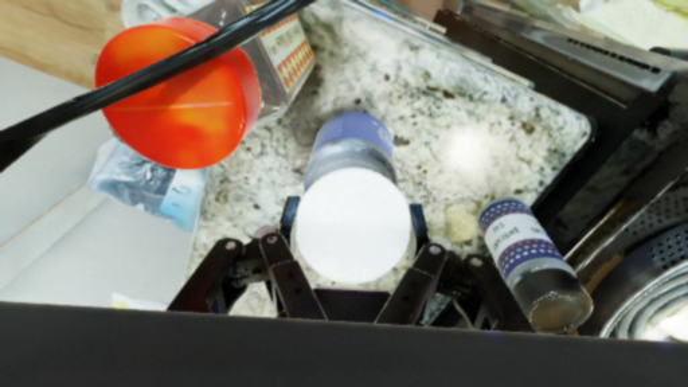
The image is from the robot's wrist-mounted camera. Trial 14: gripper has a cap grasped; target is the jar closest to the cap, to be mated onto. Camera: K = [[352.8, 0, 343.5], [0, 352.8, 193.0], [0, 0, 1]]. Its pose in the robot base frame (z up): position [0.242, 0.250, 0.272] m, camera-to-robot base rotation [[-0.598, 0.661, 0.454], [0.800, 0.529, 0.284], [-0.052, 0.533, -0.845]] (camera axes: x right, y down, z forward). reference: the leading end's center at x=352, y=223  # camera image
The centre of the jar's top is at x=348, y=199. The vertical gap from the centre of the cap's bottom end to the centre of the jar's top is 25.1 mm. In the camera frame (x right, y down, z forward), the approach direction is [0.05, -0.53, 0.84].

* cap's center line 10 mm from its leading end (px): x=352, y=226
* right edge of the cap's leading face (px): x=409, y=227
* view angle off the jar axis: 33.2 degrees
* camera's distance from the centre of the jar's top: 22.8 cm
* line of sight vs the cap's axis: 10.5 degrees
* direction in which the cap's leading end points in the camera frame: [0.02, -0.10, 0.99]
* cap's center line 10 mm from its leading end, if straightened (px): x=352, y=234
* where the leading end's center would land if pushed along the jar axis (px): x=353, y=200
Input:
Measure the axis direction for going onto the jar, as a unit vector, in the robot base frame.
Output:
[0.00, 0.00, -1.00]
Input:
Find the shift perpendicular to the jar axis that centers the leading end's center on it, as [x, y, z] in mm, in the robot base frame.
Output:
[1.7, -3.0, 0.0]
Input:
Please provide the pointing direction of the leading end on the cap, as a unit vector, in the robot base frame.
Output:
[0.37, 0.25, -0.89]
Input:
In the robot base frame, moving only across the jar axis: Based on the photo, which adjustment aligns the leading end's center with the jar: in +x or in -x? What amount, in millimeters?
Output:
+x, 2 mm
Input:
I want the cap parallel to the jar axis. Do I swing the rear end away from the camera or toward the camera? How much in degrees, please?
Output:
away, 26.6 degrees
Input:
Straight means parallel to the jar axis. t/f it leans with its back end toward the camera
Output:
true
